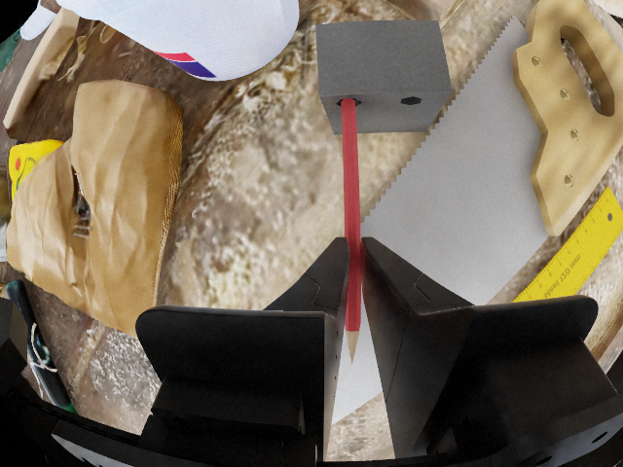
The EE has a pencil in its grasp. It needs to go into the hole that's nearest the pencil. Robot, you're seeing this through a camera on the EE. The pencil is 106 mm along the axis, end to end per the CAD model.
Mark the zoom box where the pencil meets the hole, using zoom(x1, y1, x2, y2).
zoom(280, 60, 390, 170)
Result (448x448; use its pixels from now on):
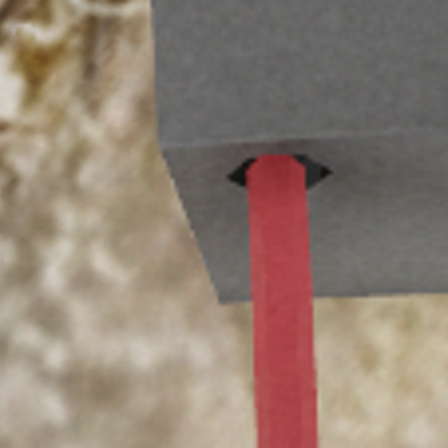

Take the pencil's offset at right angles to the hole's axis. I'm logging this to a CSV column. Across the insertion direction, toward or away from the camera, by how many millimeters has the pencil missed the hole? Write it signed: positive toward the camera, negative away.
3

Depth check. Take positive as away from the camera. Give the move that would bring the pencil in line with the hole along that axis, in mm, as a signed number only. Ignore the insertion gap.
+3

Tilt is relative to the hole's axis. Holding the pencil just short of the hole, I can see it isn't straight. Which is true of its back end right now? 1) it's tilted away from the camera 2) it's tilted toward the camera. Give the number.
2

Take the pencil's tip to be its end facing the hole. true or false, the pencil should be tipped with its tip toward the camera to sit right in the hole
true

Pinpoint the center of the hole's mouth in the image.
(279, 174)

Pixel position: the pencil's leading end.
(275, 168)

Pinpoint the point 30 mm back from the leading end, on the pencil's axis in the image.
(287, 433)

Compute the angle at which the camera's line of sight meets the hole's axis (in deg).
69°

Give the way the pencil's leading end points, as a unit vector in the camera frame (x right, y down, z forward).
[0.00, -0.99, 0.15]

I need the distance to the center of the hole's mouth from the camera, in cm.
14.0 cm

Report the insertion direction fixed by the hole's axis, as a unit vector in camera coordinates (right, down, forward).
[-0.04, -1.00, -0.04]

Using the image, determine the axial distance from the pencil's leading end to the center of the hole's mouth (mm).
1 mm

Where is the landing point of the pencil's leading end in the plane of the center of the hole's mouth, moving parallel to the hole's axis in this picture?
(275, 163)

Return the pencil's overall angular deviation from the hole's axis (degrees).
11°
